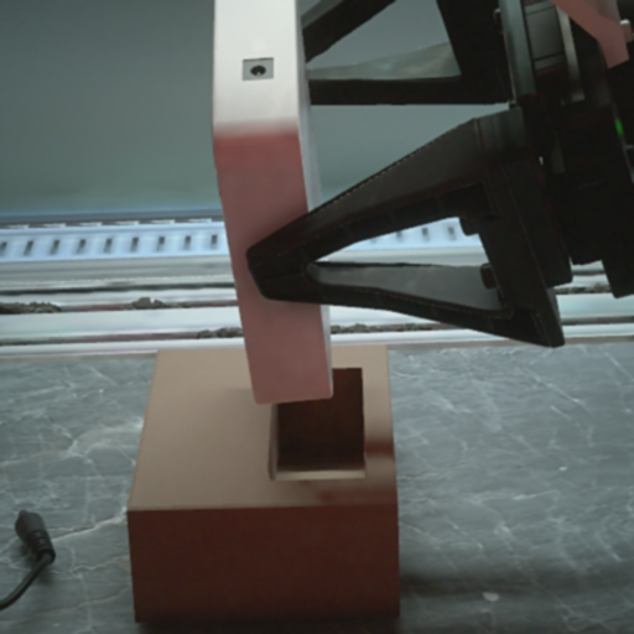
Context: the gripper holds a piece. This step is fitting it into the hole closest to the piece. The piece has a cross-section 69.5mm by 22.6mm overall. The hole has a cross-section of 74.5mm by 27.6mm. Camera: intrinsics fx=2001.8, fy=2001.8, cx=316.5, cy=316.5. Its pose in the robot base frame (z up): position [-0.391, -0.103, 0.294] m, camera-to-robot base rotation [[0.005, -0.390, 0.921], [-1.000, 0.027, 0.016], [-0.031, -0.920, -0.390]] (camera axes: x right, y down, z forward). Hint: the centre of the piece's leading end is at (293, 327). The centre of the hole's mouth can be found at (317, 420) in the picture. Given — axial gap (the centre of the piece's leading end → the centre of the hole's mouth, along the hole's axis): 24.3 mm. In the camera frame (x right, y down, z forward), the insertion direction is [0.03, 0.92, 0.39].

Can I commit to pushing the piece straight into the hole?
No. Swing the piece's rear end 3.9° right and 22.6° away from the camera, pivoting on its leading end. Shift the piece 6 mm right and 13 mm towards the camera. Then guide it straight in.
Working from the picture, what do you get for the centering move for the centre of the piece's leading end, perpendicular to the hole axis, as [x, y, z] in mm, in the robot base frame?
[-13.1, -6.4, 0.0]
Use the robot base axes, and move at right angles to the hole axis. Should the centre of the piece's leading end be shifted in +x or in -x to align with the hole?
-x
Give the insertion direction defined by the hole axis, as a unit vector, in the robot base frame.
[0.00, 0.00, -1.00]
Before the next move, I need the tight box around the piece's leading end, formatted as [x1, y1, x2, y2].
[256, 254, 333, 407]
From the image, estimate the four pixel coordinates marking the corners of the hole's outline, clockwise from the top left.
(273, 369), (362, 367), (366, 478), (266, 480)
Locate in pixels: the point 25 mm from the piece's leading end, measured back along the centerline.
(284, 267)
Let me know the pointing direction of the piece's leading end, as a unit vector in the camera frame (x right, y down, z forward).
[0.09, 0.70, 0.71]
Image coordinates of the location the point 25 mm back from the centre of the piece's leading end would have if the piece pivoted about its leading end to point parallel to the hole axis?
(290, 248)
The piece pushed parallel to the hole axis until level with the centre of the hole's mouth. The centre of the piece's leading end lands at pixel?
(296, 402)
